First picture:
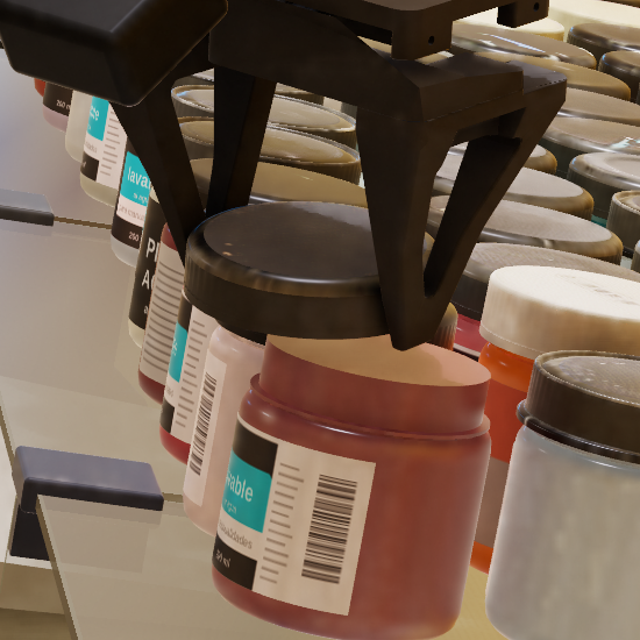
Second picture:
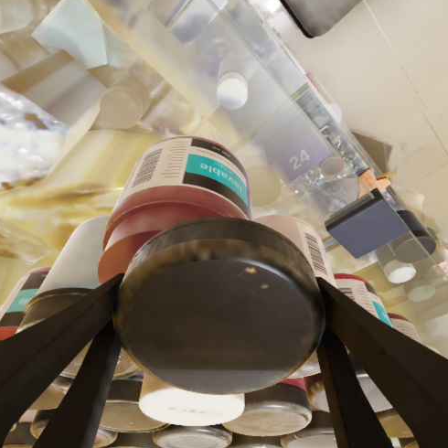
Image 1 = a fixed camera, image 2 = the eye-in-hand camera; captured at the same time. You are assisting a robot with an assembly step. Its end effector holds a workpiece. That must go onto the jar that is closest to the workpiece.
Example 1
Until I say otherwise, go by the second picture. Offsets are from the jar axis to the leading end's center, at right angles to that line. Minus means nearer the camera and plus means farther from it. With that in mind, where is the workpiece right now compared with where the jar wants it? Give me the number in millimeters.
-10 mm

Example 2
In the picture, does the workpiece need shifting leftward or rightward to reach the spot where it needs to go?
It needs shifting leftward.

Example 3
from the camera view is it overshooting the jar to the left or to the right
to the right

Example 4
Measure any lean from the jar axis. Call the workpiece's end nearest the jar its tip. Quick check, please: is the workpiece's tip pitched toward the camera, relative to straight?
No

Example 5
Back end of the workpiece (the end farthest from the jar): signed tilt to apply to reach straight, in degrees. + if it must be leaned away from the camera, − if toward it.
11°
